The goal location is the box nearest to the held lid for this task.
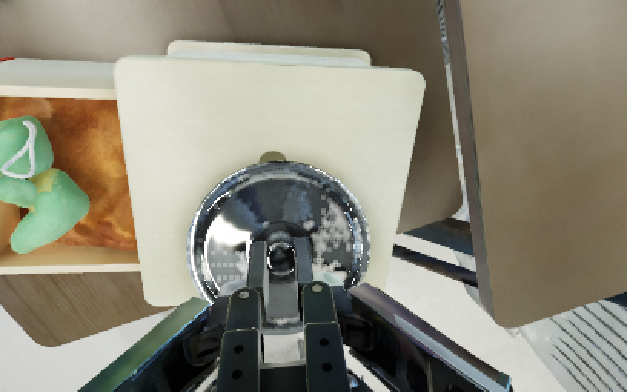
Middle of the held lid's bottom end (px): (280, 250)
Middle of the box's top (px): (273, 201)
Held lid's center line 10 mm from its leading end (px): (281, 258)
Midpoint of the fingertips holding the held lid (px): (281, 255)
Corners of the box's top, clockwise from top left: (108, 55), (429, 71), (383, 299), (145, 308)
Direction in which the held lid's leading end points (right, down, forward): [-0.09, -0.17, 0.98]
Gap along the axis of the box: 14.5 mm
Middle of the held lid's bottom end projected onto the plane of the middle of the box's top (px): (278, 235)
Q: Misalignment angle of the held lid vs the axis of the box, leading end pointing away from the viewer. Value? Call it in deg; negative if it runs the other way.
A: 14
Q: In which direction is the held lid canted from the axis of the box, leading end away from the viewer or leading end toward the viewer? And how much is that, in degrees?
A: 14° away
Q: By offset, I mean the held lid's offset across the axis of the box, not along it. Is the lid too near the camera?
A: No
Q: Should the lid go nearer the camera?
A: Yes
